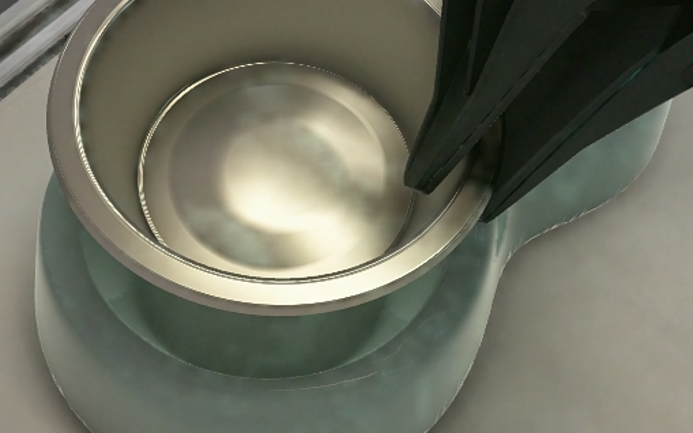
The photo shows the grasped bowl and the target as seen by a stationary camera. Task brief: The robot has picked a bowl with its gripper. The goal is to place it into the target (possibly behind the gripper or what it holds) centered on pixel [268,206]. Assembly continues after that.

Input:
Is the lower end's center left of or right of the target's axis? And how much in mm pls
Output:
right, 3 mm
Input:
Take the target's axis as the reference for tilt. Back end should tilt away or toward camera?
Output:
away
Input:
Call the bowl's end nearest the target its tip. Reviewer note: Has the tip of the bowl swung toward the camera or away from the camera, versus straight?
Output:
The tip has swung 7° away from the camera.
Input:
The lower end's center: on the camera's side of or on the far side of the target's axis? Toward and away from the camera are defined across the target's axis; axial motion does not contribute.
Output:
far side
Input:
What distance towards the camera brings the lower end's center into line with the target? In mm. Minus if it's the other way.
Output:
8
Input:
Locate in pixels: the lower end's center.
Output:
(279, 172)
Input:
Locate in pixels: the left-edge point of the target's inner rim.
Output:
(76, 191)
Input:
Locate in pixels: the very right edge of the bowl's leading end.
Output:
(420, 182)
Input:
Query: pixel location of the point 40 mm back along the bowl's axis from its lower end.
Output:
(282, 104)
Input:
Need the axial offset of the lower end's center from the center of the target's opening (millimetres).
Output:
8 mm
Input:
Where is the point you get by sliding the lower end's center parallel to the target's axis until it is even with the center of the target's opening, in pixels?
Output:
(278, 187)
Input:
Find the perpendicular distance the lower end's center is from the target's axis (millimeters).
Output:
9 mm
